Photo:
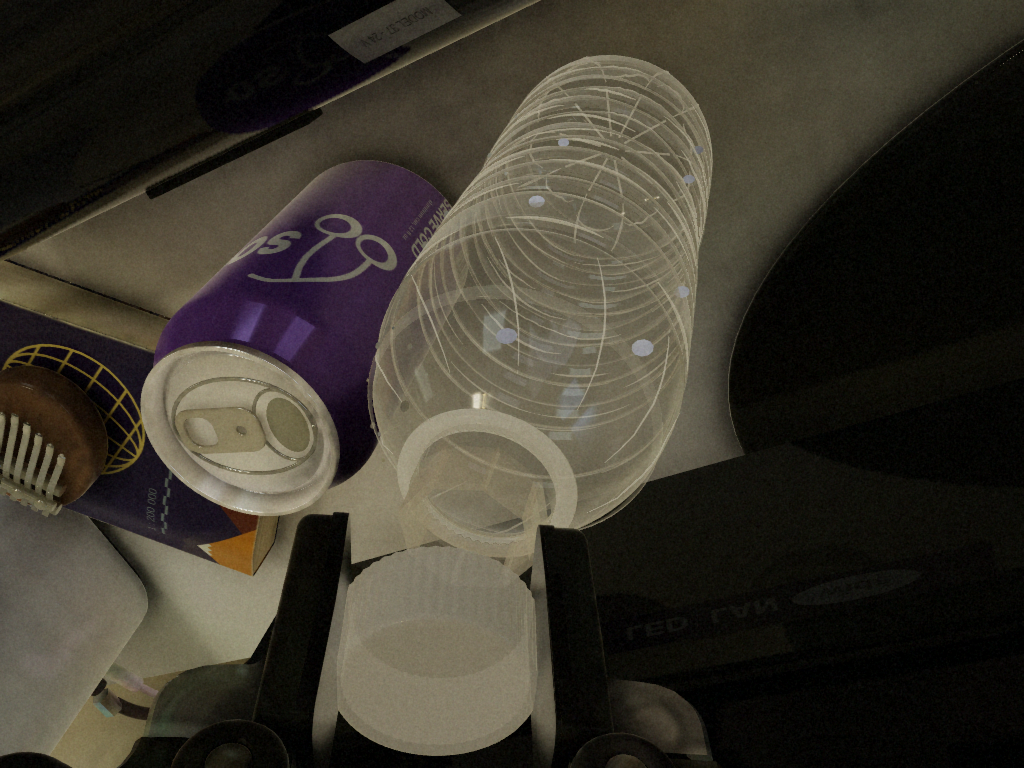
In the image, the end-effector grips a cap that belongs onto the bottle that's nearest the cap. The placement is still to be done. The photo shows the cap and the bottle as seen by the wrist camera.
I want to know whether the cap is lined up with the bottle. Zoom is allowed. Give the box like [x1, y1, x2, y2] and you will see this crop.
[250, 388, 630, 768]
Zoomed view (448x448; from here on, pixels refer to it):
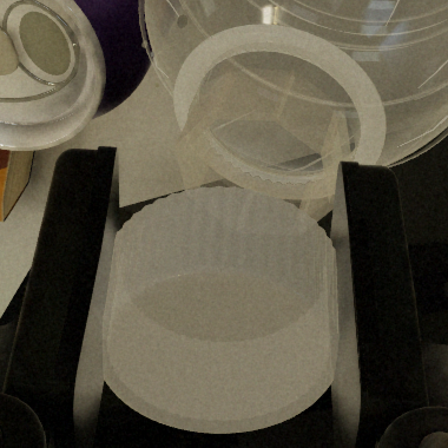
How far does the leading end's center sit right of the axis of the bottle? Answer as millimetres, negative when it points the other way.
0
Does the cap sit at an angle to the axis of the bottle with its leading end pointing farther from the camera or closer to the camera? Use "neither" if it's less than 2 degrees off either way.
Farther
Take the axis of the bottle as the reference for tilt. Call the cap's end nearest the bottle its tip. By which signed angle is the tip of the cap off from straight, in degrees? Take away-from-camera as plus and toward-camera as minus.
+4°
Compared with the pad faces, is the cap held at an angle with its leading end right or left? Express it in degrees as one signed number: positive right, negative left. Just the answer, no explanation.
0
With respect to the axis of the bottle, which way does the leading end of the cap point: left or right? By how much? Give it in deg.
12 degrees left
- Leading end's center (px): (223, 272)
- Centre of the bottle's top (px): (257, 175)
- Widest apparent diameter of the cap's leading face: 234 px
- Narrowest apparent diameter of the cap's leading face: 165 px
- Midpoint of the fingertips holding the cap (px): (225, 214)
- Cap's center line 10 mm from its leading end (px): (219, 335)
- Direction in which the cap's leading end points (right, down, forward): [-0.02, -0.54, 0.84]
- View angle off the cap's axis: 46 degrees
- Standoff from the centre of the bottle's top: 18 mm
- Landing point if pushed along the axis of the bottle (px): (259, 175)
